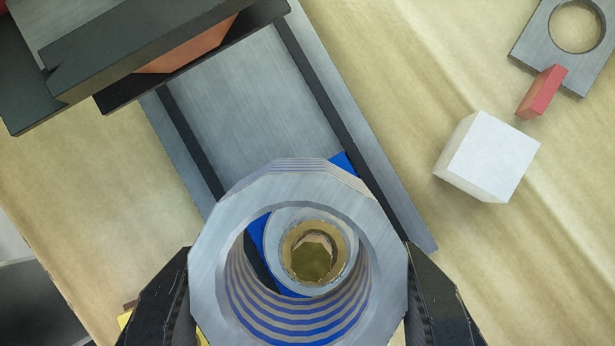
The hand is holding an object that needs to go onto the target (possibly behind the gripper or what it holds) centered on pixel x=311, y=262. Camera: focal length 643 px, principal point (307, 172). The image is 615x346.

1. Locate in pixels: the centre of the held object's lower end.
(300, 240)
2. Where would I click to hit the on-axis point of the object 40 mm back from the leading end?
(298, 277)
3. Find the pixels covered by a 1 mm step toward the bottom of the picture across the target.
3.5
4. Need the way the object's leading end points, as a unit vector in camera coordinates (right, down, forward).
[0.00, -0.09, 1.00]
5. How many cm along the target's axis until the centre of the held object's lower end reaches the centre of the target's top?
Unclear when looking along the axis: roughly 0.30 to 2.20 cm. A look from the side would help.
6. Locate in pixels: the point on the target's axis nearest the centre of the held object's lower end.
(310, 264)
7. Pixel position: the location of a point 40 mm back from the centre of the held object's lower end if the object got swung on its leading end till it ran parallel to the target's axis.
(292, 254)
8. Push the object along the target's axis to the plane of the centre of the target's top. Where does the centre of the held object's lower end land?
(301, 239)
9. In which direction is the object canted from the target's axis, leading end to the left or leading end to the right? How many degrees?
Left, 2°
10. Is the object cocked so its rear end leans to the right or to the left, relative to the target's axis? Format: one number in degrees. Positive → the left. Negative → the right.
-2
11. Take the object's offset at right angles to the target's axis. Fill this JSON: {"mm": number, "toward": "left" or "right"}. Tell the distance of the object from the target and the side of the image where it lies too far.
{"mm": 2.6, "toward": "left"}
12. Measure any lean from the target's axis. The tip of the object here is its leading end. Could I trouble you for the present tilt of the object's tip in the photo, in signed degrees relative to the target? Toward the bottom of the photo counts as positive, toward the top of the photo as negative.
-7°
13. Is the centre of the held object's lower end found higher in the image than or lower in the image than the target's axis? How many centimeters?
Higher, 0.65 cm
